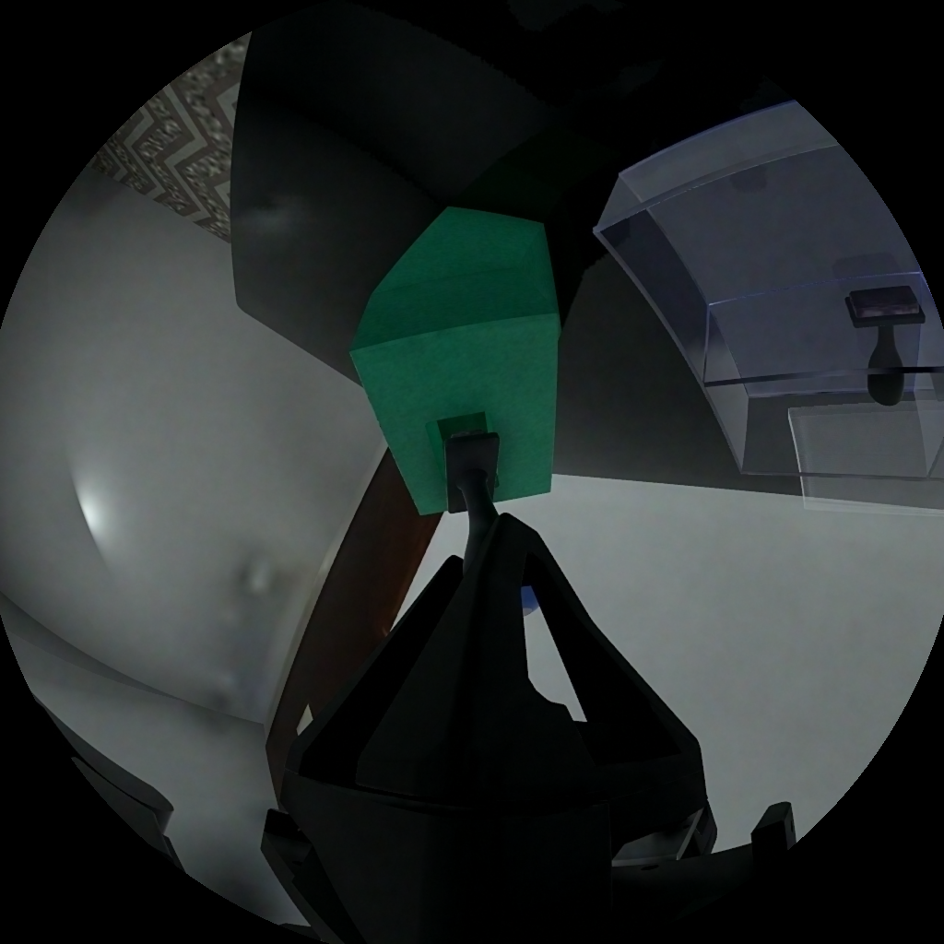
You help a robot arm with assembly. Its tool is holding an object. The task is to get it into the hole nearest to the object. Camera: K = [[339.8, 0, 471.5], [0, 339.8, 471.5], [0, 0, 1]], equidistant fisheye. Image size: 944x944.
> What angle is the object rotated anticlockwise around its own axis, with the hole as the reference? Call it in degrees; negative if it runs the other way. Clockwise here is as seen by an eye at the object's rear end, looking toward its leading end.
-9

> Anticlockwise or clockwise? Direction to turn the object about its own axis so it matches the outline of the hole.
anticlockwise

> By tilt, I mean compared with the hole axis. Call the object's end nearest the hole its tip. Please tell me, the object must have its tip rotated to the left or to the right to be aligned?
To the right.

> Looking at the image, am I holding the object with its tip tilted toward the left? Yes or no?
Yes

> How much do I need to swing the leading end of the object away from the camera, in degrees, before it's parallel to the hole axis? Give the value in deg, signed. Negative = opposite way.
0

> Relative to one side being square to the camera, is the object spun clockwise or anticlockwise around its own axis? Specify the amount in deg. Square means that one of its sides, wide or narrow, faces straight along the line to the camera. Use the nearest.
clockwise, 12 deg

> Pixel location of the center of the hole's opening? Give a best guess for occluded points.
[466, 458]

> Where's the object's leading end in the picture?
[467, 463]

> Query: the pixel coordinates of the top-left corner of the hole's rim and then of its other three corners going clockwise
[423, 422], [490, 410], [499, 487], [447, 496]

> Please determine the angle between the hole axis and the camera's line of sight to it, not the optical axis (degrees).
47 deg

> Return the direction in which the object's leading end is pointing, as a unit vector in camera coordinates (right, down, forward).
[-0.23, -0.73, 0.65]

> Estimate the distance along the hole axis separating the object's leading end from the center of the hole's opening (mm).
2.3 mm

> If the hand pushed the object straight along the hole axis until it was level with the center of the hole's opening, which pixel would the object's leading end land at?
[466, 459]
